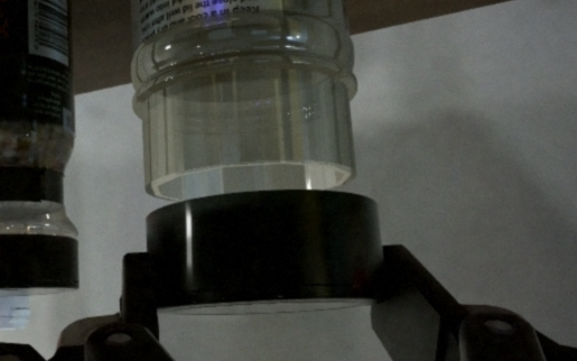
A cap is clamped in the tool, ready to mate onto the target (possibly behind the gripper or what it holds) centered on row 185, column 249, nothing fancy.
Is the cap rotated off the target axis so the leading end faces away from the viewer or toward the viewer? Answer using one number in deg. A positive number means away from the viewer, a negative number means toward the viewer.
2

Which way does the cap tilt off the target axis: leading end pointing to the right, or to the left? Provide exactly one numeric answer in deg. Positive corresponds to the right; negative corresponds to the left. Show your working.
Leading end at (259, 214)
20 mm back along its center line: (264, 299)
If it were straight, that would be at (265, 299)
The difference has a component of 0.7 px to the left
At about 4.34 px/mm, that's 0.7 / 4.34 = 0.2 mm
Its back end leans asin(0.2 / 20) = 1° that way, so its leading end points to the right
Answer: 1
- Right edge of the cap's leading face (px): (376, 207)
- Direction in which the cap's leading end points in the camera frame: [-0.03, -0.98, 0.21]
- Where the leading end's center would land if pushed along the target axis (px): (257, 182)
